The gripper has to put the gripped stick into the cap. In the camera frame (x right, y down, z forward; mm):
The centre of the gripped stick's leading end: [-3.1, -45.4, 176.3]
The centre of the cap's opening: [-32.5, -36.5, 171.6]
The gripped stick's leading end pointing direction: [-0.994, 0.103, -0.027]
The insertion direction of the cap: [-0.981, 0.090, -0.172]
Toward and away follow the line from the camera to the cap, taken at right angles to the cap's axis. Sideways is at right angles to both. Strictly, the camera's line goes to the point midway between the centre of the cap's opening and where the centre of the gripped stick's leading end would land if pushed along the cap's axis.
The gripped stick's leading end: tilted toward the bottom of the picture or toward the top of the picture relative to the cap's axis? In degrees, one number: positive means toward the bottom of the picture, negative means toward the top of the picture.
2.6

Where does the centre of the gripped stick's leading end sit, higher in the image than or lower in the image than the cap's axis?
higher

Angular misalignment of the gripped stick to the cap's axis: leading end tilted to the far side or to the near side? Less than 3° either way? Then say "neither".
far side
